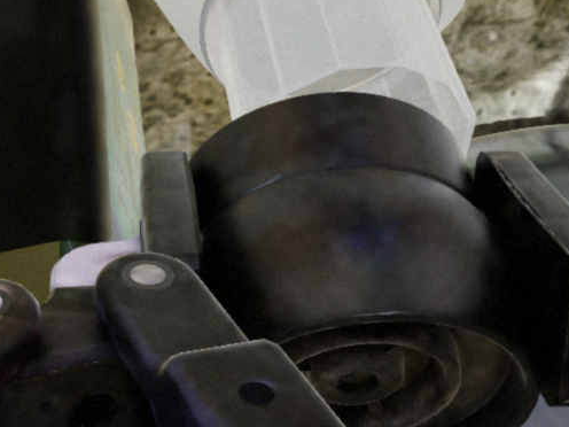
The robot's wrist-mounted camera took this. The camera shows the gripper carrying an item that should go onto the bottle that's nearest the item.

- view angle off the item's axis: 51°
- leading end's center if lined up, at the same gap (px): (375, 203)
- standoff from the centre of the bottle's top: 12.9 mm
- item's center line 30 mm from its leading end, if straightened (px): (360, 351)
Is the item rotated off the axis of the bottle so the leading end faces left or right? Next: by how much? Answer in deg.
right, 2°
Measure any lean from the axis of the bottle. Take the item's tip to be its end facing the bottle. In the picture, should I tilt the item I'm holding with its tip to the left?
Yes
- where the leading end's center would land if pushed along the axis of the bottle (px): (304, 136)
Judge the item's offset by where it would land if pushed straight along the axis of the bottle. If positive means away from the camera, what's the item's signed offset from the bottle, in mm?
-6.2 mm
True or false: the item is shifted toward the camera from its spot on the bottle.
True
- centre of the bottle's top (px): (357, 146)
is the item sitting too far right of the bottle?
no
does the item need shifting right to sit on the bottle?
yes
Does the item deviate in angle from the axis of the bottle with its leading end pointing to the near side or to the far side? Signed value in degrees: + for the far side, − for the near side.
0
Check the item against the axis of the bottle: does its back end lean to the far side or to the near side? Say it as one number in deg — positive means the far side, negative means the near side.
0
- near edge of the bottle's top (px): (336, 65)
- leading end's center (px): (319, 192)
